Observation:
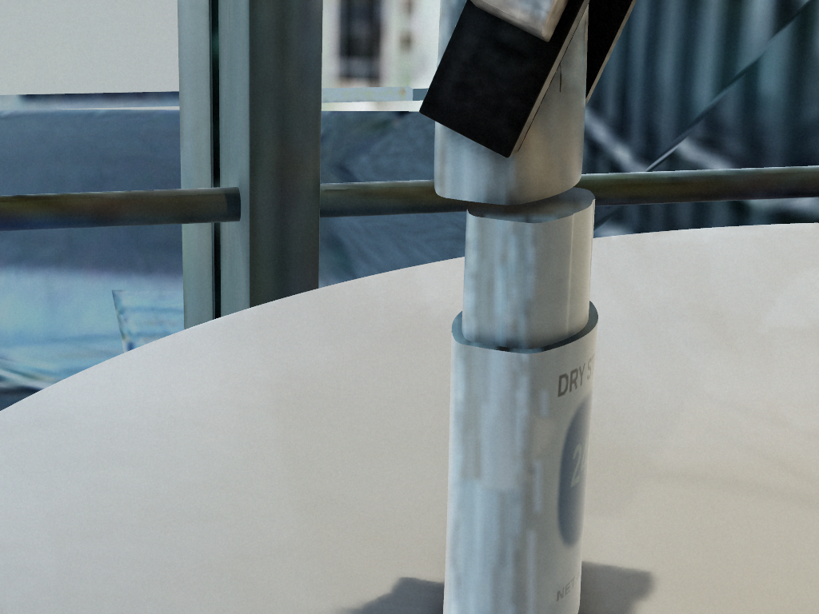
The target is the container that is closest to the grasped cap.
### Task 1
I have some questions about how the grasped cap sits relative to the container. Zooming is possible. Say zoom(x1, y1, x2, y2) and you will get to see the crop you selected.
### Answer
zoom(290, 50, 620, 380)
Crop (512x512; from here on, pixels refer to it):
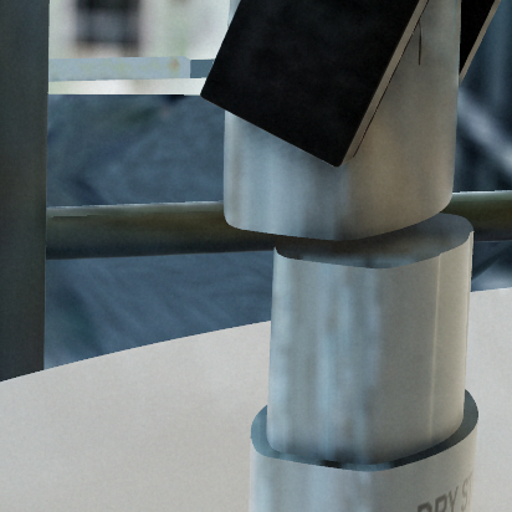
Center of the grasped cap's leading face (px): [340, 200]
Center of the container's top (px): [375, 232]
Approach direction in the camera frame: [-0.02, 0.95, 0.30]
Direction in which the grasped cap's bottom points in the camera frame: [-0.02, 0.95, 0.32]
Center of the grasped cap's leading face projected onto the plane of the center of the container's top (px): [339, 215]

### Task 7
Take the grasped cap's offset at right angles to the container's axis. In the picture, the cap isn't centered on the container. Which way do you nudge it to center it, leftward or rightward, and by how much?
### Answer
Rightward, 5.2 mm

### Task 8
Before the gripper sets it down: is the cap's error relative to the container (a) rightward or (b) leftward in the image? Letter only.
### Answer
b

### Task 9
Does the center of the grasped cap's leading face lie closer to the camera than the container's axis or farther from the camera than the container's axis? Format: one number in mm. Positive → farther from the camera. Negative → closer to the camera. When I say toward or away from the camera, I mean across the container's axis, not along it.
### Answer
9.6

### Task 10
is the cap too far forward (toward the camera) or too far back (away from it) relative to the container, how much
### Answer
too far back, 9.6 mm

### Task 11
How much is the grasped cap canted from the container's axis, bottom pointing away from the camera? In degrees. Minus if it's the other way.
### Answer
1

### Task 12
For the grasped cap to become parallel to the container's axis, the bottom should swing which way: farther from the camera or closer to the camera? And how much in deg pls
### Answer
Closer, 1°
